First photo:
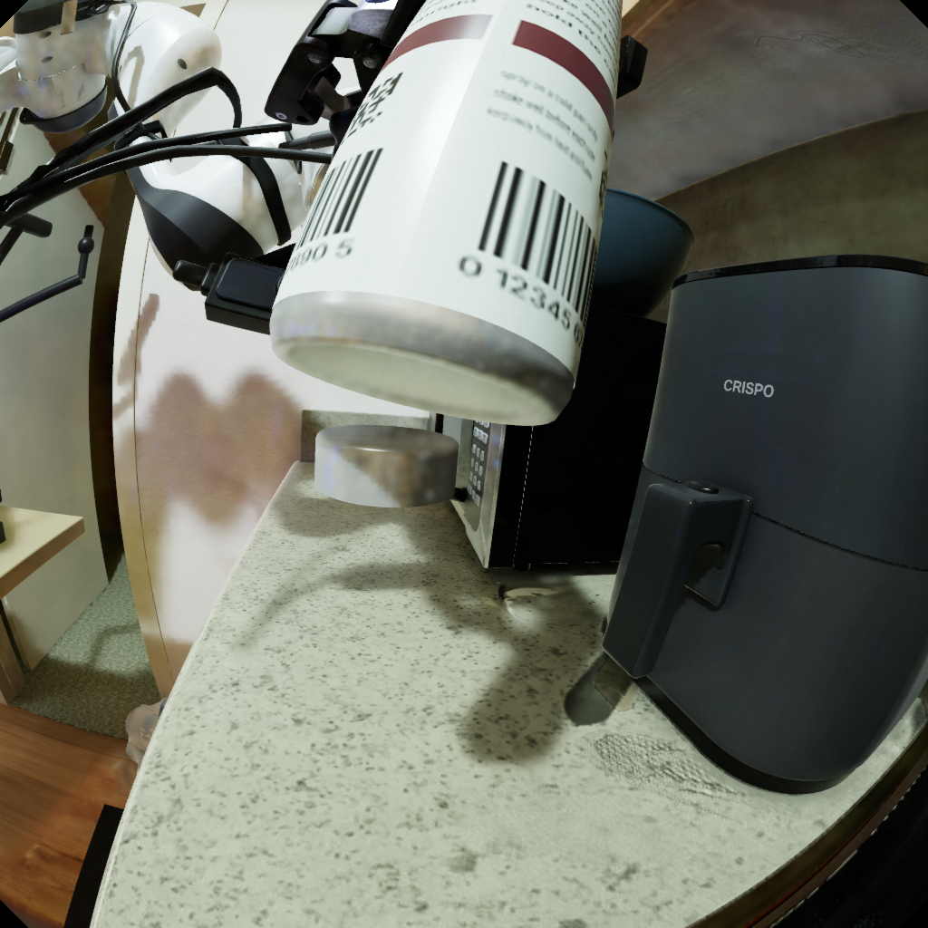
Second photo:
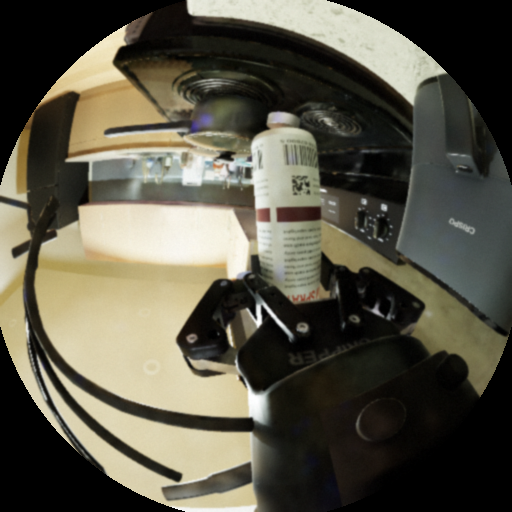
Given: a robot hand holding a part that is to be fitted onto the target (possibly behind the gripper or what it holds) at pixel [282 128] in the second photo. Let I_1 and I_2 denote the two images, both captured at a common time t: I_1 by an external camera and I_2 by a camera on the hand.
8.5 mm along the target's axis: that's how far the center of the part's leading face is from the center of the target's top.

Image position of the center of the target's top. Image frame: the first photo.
x=388, y=434
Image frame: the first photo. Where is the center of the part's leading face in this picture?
x=412, y=390
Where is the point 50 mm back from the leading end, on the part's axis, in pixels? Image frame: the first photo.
x=477, y=163
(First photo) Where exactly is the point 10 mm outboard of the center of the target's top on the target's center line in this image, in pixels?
x=392, y=379
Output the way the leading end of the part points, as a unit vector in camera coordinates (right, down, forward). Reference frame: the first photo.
[-0.23, 0.97, -0.03]
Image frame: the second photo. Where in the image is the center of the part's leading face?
x=283, y=139
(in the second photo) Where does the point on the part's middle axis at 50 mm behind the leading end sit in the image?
x=287, y=196
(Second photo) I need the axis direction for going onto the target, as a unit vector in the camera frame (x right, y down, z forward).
[0.15, -0.91, -0.39]
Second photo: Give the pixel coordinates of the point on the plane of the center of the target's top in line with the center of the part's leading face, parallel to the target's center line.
x=284, y=130
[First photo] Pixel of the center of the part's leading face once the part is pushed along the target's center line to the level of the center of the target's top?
x=408, y=439
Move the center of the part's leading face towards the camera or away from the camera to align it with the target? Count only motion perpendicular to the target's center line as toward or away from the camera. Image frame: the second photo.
towards
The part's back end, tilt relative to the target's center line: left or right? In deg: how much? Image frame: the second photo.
right, 13°
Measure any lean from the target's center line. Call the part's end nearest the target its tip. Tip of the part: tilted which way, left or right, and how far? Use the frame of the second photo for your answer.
13° to the left
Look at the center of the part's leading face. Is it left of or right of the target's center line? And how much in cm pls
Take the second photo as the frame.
right, 0.19 cm
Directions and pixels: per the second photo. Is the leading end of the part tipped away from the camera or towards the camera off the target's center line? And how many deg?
away, 8°
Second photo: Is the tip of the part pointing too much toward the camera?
No
